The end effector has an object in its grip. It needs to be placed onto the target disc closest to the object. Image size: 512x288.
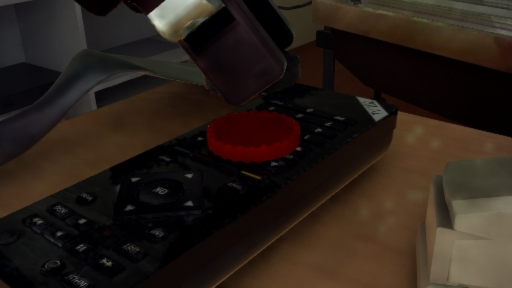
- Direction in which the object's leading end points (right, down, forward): [0.10, 0.89, 0.44]
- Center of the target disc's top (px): (253, 126)
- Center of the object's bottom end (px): (252, 80)
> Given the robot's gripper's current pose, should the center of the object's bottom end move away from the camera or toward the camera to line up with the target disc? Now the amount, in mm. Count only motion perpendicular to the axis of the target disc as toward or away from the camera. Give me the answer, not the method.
0 mm
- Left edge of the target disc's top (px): (206, 128)
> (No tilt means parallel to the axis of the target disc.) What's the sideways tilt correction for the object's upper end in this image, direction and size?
Right, 4°
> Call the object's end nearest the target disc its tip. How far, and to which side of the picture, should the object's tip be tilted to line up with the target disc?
4° to the left
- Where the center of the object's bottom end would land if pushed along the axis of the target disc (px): (253, 126)
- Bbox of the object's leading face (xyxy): [204, 64, 300, 98]
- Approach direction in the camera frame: [0.02, 0.90, 0.43]
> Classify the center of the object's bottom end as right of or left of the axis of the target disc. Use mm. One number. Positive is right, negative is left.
0
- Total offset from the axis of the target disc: 0 mm
